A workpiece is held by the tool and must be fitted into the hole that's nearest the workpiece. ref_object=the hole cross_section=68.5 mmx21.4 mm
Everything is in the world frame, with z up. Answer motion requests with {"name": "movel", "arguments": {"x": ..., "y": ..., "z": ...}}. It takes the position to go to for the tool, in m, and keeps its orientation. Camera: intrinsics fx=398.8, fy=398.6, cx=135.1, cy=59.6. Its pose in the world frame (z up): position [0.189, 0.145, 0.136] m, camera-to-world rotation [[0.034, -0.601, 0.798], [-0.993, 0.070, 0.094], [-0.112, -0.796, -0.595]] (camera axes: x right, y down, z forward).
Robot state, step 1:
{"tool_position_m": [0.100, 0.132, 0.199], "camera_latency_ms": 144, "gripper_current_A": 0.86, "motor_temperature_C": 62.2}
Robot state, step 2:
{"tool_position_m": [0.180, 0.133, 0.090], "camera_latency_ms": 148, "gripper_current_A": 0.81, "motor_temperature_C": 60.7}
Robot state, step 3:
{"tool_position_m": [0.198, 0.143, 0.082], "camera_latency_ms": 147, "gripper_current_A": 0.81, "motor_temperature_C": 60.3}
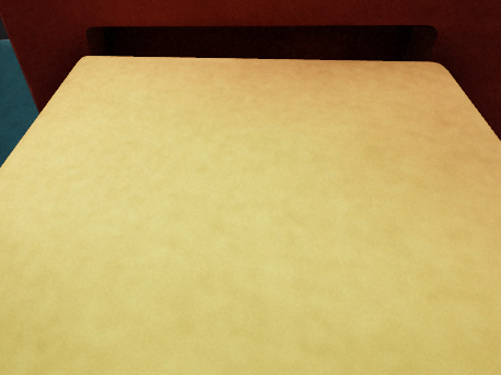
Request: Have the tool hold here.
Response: {"name": "movel", "arguments": {"x": 0.198, "y": 0.143, "z": 0.082}}
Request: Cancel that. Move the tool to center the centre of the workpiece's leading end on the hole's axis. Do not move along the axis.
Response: {"name": "movel", "arguments": {"x": 0.198, "y": 0.143, "z": 0.084}}
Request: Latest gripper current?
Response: 0.81 A
